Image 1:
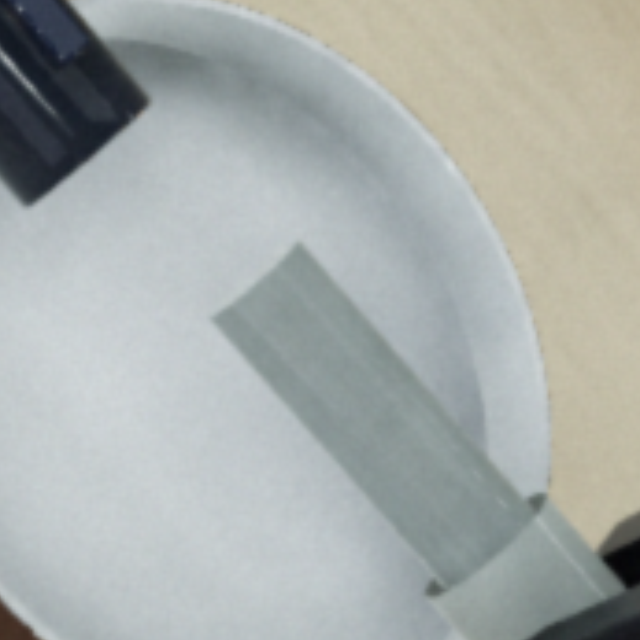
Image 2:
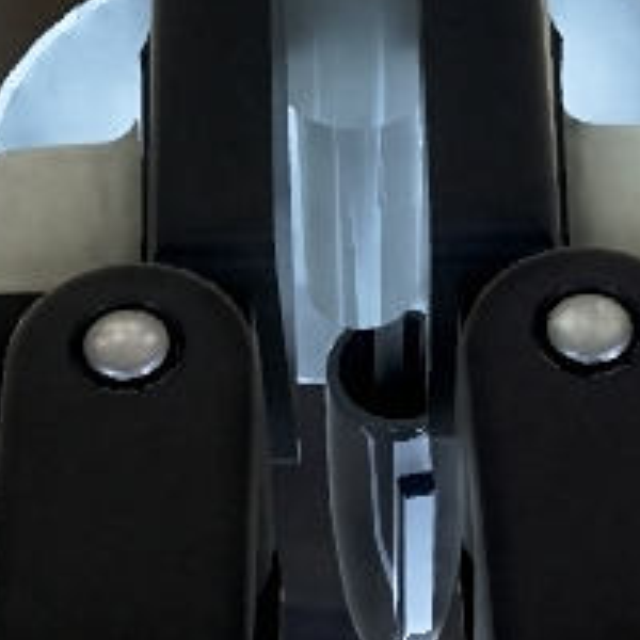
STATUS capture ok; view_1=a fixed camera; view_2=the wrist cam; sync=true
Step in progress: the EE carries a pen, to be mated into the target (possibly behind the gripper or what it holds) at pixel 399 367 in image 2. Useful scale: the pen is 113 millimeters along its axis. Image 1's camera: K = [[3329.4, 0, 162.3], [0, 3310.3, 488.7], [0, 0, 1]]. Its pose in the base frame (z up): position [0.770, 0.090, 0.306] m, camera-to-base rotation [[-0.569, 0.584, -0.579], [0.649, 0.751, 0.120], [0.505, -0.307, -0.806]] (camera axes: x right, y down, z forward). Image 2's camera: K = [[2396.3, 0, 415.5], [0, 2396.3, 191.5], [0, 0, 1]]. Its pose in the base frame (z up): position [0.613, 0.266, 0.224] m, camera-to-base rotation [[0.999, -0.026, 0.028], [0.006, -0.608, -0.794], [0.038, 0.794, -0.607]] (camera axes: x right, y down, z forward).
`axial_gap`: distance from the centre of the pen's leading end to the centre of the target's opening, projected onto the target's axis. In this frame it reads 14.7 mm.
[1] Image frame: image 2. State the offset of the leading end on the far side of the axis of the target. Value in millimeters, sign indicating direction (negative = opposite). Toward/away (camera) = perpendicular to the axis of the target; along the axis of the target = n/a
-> -1.6

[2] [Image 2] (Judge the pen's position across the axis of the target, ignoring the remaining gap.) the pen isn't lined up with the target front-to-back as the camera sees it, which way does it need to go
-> back, away from the camera

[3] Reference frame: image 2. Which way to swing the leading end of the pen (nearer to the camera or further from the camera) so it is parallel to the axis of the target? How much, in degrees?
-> 0°
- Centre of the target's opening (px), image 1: [89, 156]
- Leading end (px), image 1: [252, 278]
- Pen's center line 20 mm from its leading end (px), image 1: [427, 479]
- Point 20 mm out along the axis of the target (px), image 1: [266, 361]
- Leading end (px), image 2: [362, 281]
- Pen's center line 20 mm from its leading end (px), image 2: [357, 122]
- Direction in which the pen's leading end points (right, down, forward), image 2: [0.00, 0.60, 0.80]
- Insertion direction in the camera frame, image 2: [-0.01, 0.60, 0.80]
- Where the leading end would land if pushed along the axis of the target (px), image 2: [364, 383]
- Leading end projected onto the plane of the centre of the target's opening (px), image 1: [122, 127]
